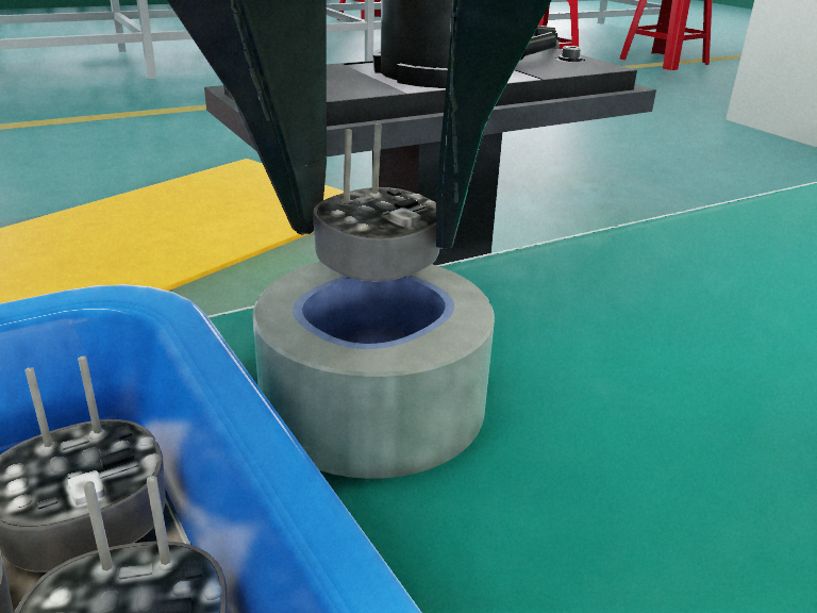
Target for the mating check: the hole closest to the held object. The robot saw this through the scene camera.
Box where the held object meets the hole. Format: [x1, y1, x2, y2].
[220, 100, 520, 400]
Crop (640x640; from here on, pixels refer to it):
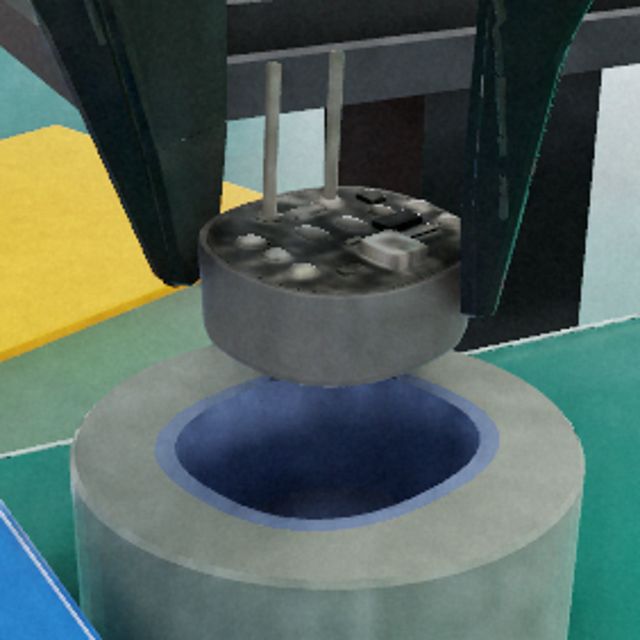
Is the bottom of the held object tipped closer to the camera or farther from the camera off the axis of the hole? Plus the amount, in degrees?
1 deg farther
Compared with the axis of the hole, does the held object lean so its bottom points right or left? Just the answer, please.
Left
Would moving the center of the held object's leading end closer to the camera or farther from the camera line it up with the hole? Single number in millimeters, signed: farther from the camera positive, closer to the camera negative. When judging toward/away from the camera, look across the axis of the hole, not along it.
-12
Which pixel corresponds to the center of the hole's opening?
(329, 439)
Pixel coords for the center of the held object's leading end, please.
(336, 330)
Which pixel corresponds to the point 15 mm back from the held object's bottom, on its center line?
(344, 192)
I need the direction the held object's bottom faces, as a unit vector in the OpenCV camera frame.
[-0.07, 0.86, 0.50]
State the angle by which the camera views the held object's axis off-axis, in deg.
64
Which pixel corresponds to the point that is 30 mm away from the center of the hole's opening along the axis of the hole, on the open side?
(333, 141)
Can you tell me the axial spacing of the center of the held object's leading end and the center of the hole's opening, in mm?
6
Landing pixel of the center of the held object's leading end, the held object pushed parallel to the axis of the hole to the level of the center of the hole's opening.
(335, 383)
